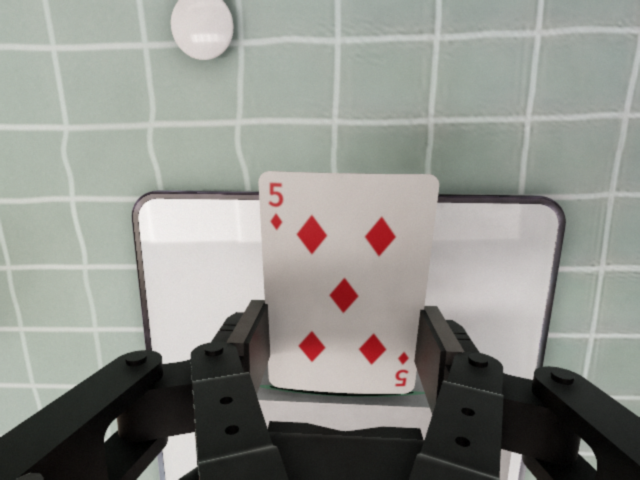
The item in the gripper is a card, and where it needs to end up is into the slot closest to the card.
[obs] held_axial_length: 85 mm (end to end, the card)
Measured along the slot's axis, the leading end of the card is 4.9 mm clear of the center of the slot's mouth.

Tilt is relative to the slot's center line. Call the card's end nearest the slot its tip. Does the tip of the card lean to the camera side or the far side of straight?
It leans to the far side, by 8.8°.
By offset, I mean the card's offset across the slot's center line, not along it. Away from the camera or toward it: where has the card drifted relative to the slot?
Toward it
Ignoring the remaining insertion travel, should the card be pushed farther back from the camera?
Yes.
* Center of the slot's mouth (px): (341, 392)
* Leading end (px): (340, 391)
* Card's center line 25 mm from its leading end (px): (342, 337)
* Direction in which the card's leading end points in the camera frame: [-0.01, 0.92, 0.39]
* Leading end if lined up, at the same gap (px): (341, 381)
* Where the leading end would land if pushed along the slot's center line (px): (340, 402)
